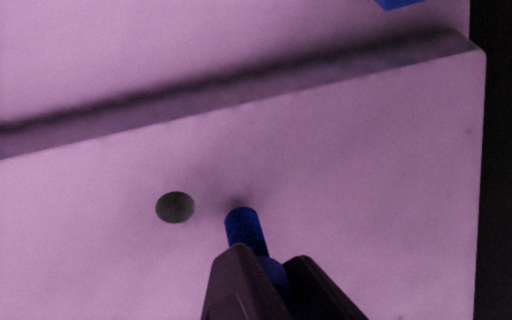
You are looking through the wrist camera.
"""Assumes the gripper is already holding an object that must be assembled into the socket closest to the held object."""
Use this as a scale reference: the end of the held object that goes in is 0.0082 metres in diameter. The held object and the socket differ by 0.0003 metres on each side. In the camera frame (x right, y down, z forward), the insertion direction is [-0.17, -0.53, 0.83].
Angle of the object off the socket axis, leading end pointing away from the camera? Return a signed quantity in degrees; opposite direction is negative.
0
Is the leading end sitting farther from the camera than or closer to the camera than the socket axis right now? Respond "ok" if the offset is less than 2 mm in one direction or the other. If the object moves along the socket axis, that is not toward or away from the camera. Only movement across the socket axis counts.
farther
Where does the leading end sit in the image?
(241, 219)
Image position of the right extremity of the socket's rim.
(194, 204)
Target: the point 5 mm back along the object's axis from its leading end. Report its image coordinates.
(244, 233)
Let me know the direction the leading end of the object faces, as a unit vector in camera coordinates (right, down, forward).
[-0.16, -0.53, 0.83]
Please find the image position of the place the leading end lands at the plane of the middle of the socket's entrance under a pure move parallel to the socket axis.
(238, 210)
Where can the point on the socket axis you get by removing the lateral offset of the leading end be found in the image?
(176, 217)
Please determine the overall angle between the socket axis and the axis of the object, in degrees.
0
